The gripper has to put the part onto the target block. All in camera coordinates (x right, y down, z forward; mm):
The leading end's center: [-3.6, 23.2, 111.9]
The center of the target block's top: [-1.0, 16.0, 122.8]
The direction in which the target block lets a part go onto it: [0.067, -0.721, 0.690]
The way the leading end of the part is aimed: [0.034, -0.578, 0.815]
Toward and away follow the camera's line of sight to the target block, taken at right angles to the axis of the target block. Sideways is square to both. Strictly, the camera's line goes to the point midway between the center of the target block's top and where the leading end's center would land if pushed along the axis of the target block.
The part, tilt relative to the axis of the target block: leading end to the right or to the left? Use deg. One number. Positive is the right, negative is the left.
-1
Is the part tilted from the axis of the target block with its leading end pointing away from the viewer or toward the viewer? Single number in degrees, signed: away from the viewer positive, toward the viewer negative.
11
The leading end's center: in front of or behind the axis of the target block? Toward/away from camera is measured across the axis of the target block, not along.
in front
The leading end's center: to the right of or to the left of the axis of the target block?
left
